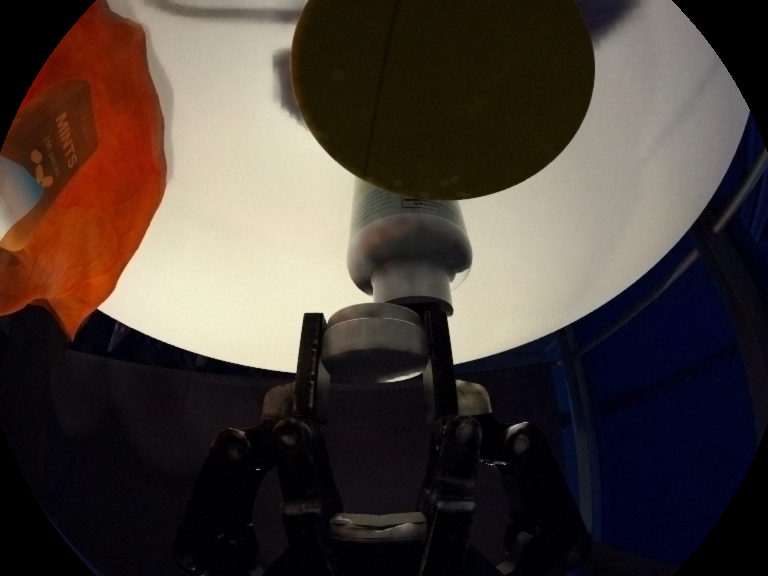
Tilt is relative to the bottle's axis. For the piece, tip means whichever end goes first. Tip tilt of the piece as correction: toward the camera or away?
As correction, the tip should be tilted 3° toward the camera.
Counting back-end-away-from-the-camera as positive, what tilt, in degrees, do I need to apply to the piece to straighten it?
3 degrees
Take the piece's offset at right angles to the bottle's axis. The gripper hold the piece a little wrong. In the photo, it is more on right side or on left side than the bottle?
Left side
